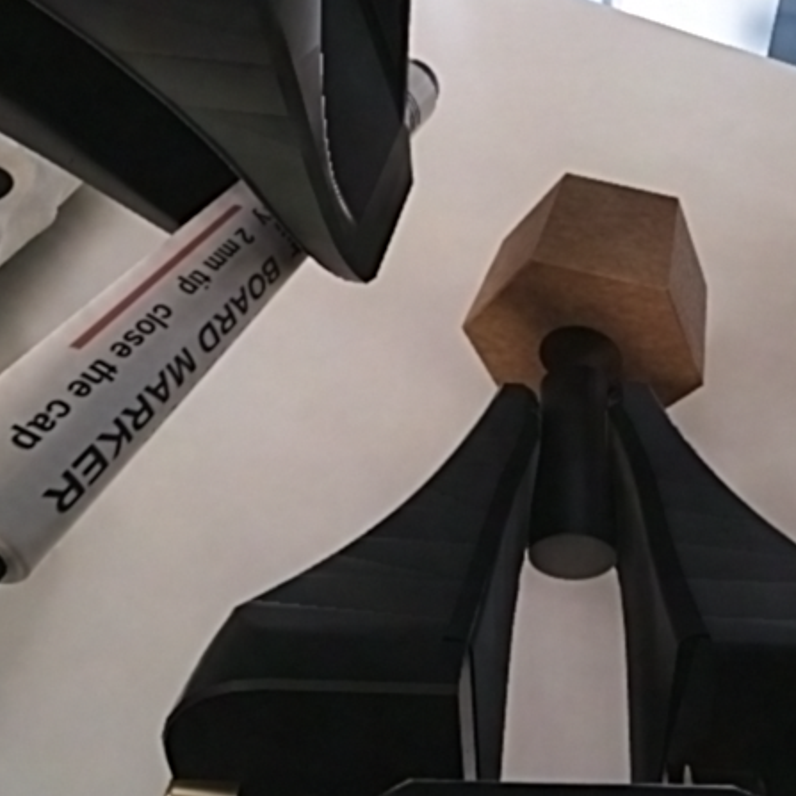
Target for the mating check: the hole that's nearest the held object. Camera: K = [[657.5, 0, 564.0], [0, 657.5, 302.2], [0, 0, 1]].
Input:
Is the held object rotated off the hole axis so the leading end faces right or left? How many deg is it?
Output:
Left, 9 degrees
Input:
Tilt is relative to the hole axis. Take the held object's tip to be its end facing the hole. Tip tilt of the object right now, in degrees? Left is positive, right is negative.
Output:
+9°
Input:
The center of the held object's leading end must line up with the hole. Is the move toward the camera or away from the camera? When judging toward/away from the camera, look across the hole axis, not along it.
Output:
Toward
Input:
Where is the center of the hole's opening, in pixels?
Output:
(580, 358)
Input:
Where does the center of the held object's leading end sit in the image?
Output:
(576, 389)
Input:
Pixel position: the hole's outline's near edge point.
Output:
(588, 327)
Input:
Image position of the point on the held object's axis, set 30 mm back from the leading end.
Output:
(573, 526)
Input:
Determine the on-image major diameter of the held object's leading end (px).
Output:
74 px
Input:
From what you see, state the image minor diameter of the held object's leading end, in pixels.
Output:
50 px
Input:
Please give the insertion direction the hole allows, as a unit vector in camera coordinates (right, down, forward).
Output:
[0.19, -0.62, 0.76]
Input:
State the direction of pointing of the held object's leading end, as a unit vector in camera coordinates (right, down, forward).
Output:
[0.03, -0.64, 0.77]
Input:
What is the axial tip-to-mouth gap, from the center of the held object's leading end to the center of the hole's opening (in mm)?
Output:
3.1 mm
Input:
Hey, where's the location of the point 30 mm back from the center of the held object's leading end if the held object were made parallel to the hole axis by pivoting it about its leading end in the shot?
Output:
(543, 523)
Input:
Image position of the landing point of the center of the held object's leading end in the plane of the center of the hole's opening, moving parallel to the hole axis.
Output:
(578, 377)
